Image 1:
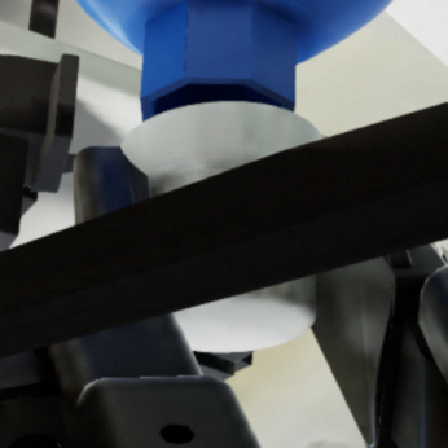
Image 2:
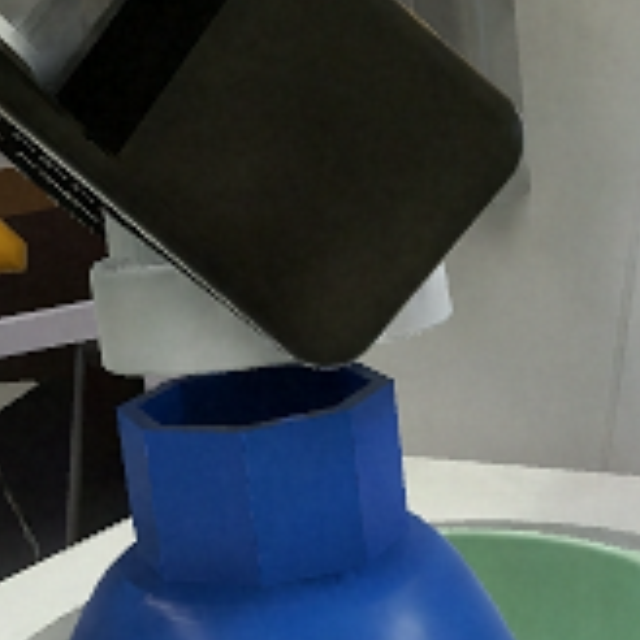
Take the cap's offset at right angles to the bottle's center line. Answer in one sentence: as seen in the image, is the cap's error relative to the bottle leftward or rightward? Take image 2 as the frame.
Its error is rightward.
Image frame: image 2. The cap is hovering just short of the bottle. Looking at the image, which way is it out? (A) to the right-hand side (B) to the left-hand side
A
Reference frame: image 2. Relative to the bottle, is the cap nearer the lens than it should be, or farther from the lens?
Farther
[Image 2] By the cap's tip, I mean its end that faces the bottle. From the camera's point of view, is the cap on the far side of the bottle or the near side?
The far side
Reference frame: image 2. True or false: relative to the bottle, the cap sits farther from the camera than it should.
True
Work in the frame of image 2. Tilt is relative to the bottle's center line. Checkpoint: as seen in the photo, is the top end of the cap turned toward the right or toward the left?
left
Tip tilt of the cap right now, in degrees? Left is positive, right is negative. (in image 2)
-2°
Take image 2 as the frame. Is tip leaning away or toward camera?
toward
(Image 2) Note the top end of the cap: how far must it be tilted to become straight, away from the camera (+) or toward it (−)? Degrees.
-6°
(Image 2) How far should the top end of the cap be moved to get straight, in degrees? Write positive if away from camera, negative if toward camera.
-6°
